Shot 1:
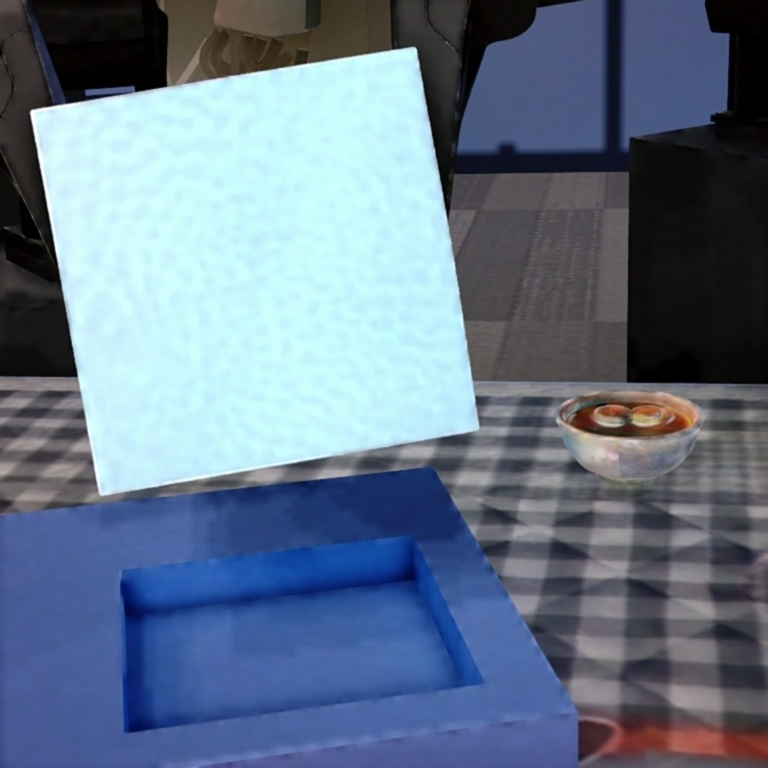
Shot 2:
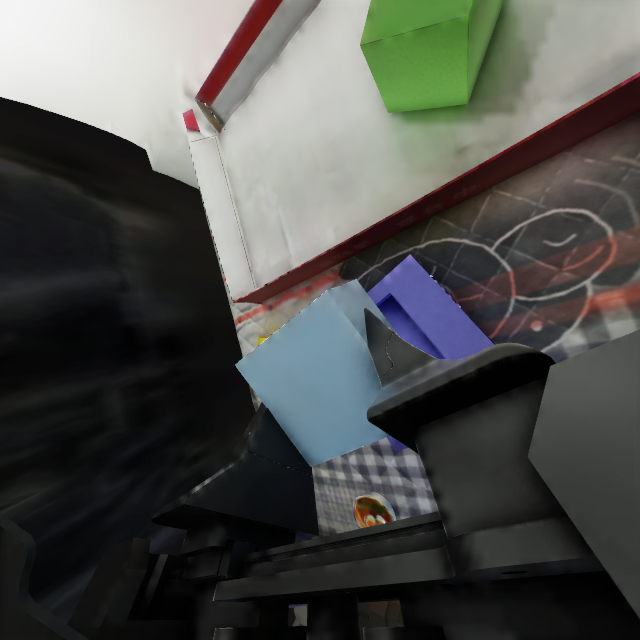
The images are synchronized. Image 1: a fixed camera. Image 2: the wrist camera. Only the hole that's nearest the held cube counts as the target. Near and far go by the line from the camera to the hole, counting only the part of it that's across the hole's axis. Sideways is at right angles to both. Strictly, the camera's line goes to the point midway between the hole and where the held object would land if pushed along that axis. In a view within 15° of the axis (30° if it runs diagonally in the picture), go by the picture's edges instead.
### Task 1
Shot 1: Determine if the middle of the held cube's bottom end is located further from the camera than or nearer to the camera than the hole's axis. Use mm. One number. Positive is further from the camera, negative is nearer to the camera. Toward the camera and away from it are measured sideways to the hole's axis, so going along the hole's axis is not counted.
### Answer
-15.2
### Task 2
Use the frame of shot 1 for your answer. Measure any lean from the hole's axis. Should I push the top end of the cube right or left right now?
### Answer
Right
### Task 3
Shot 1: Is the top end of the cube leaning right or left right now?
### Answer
Left
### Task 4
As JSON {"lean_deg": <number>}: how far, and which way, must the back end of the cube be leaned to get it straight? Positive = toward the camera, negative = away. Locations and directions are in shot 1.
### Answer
{"lean_deg": 15}
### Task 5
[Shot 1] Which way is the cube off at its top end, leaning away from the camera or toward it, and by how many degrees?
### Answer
Away from the camera, 15°
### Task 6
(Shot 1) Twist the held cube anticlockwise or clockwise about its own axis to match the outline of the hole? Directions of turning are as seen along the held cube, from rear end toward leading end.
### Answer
Anticlockwise
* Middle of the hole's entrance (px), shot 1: (286, 621)
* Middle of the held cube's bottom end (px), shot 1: (291, 443)
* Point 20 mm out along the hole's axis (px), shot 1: (279, 527)
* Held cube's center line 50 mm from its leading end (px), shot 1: (241, 157)
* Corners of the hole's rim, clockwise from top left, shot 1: (119, 570), (412, 535), (486, 683), (123, 733)
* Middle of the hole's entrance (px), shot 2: (384, 349)
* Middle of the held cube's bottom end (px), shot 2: (347, 343)
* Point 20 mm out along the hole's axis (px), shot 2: (375, 354)
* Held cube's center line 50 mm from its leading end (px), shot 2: (324, 379)
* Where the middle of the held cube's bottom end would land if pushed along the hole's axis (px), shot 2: (370, 334)
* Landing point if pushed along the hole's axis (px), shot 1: (306, 659)
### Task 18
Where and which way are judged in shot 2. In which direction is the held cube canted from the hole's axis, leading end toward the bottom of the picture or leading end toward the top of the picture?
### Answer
Up
